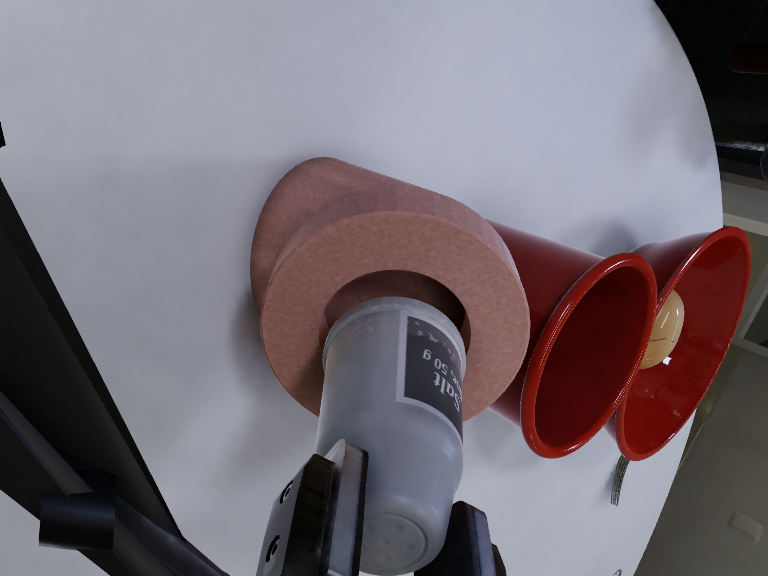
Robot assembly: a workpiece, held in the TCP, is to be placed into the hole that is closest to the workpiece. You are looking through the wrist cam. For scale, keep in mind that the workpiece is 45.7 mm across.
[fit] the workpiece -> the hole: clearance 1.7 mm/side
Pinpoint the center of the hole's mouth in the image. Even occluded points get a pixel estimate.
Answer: (394, 337)
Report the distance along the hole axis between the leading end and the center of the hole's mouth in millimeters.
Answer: 2 mm
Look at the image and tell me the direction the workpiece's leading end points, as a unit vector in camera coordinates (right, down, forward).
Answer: [0.05, -0.49, 0.87]
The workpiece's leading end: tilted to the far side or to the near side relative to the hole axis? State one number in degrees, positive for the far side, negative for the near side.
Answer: 0
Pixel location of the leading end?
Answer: (394, 355)
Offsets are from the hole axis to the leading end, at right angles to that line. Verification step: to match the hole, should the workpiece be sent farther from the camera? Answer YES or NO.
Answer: NO
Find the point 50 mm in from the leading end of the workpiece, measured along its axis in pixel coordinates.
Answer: (388, 469)
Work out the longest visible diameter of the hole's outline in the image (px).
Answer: 152 px
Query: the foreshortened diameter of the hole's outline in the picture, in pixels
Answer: 127 px
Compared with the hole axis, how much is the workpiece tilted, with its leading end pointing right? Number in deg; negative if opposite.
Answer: +1
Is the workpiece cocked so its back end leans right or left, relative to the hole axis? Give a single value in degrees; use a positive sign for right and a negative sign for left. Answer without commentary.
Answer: -1
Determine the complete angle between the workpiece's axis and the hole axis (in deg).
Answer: 1°
